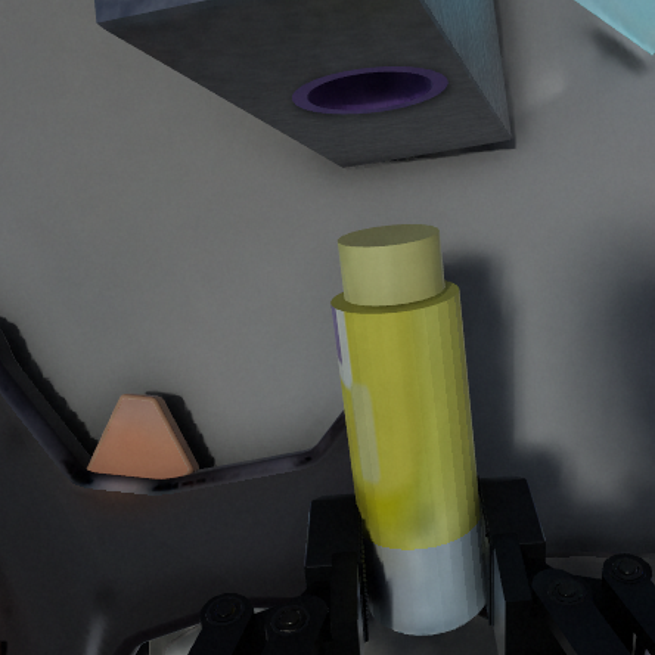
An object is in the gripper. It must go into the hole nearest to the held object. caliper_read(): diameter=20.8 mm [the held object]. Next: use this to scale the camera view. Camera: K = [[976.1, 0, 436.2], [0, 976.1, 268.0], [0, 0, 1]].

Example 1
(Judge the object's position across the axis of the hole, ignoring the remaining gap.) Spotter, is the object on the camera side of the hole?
Yes
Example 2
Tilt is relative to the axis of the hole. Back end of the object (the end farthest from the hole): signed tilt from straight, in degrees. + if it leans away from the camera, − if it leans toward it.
19°
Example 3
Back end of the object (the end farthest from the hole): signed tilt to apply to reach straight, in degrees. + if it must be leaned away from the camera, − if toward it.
-19°
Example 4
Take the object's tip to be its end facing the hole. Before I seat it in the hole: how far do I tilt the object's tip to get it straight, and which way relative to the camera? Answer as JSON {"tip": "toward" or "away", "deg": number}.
{"tip": "away", "deg": 19}
